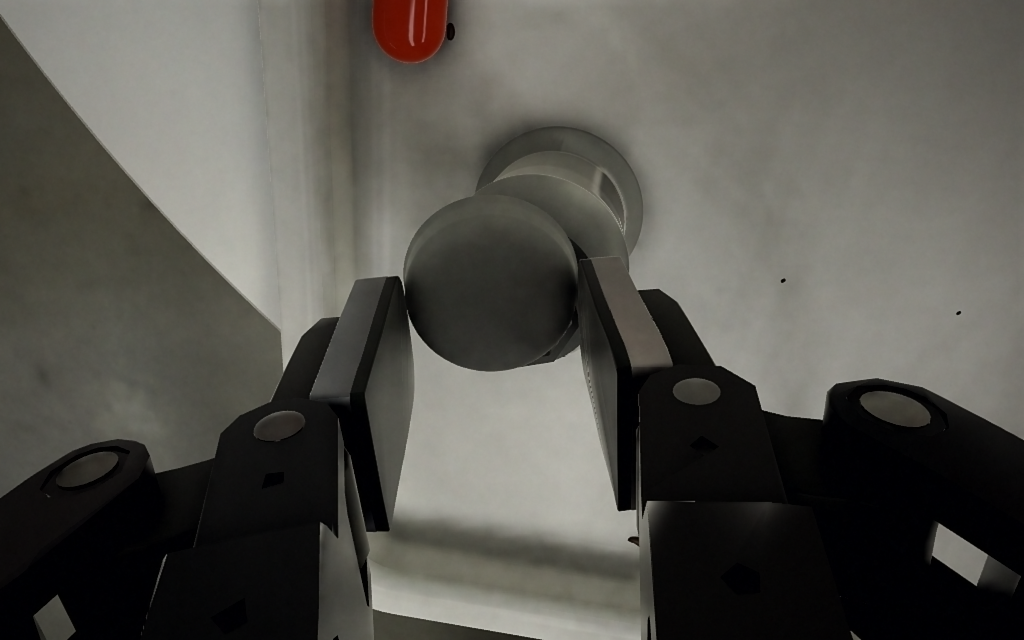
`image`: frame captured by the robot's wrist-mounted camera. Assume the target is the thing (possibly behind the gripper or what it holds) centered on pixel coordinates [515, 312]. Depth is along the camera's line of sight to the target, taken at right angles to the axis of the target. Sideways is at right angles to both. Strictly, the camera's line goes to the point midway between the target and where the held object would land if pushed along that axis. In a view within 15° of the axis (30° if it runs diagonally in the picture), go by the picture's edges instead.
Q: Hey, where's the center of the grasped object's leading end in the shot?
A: [490, 278]

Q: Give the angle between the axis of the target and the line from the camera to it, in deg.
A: 25 degrees

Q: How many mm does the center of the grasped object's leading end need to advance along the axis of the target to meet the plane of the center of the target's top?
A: 6 mm

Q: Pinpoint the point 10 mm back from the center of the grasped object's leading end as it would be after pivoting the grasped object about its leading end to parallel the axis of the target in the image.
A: [478, 300]

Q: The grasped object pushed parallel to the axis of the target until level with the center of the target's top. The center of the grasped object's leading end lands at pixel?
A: [497, 266]

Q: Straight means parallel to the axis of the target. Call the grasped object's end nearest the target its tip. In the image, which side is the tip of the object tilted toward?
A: Left

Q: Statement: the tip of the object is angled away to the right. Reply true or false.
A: false

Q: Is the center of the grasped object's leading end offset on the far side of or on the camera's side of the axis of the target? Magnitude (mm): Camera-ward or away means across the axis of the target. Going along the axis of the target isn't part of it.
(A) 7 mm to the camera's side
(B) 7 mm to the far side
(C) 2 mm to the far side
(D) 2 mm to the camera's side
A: A
